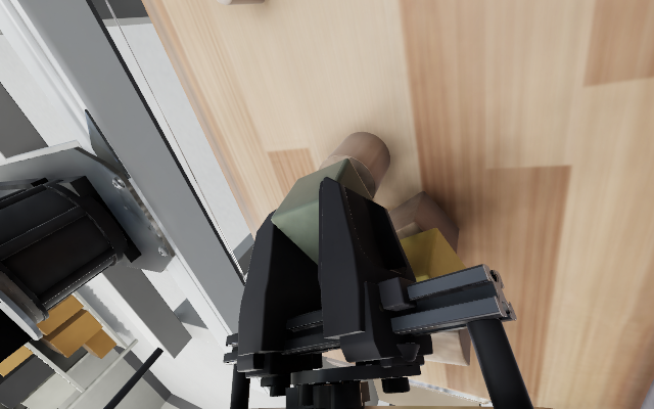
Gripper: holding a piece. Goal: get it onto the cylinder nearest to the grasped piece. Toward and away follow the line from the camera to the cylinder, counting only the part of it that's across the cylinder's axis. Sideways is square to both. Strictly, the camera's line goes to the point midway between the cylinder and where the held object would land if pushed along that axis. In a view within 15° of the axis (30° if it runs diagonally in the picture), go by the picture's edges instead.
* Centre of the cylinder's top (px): (344, 184)
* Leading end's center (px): (337, 194)
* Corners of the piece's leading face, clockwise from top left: (295, 178), (348, 156), (380, 211), (328, 226)
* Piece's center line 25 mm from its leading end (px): (321, 234)
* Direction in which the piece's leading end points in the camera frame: [0.27, -0.60, 0.76]
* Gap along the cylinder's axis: 9 mm
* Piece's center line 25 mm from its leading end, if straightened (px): (312, 230)
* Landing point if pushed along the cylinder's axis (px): (345, 184)
